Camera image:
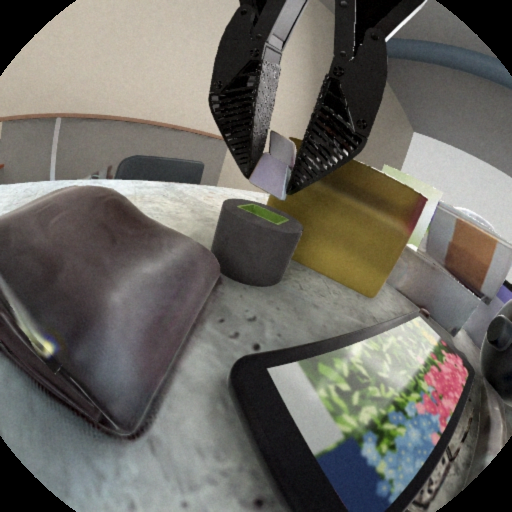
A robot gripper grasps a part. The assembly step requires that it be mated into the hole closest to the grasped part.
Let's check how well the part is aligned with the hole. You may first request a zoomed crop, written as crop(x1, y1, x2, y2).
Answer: crop(190, 80, 350, 240)
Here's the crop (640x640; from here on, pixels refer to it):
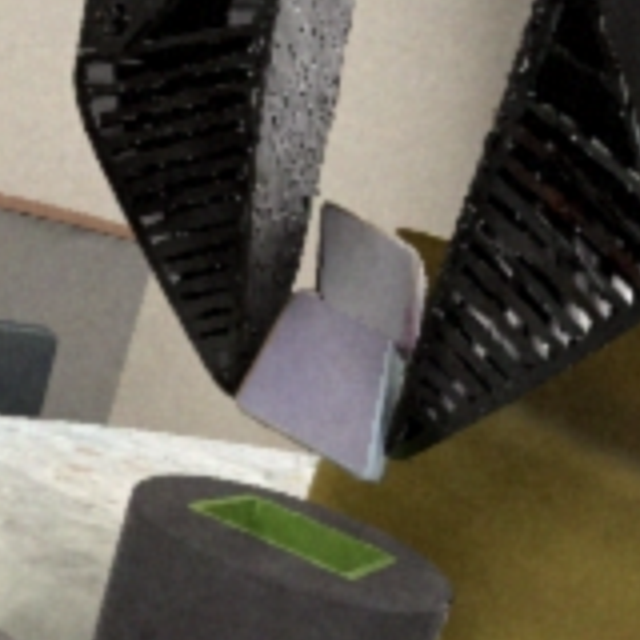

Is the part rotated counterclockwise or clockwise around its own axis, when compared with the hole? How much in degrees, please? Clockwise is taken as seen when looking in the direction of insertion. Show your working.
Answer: Across its lower end, its midline runs from (246, 413) to (373, 485)
Matched to the hole, that would run from (249, 415) to (371, 484)
So it's rolled about 8° counterclockwise
Answer: counterclockwise, 8°

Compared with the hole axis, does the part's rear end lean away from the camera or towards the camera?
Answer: away

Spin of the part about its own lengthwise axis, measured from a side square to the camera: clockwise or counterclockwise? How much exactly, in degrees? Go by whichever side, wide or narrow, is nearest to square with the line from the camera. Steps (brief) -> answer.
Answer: Across its lower end, its midline runs from (246, 413) to (373, 485)
Square to the camera, that would run from (243, 412) to (374, 485)
So it's rolled about 12° clockwise
Answer: clockwise, 12°

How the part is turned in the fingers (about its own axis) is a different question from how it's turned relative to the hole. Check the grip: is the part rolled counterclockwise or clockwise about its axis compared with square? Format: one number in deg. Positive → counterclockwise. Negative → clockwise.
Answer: 0

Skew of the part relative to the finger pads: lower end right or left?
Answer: left

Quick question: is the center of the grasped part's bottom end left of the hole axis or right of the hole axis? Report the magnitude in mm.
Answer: left, 2.4 mm

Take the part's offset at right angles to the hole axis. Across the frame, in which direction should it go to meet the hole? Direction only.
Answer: right
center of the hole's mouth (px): (297, 532)
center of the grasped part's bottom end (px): (309, 448)
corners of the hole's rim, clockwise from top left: (198, 507), (257, 498), (388, 556), (344, 573)
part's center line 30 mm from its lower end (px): (408, 276)
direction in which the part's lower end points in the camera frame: [-0.48, 0.82, 0.31]
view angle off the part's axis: 88°
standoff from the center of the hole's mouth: 13.5 mm
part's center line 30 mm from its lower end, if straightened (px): (375, 258)
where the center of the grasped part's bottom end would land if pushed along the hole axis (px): (280, 531)
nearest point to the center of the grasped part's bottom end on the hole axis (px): (325, 450)
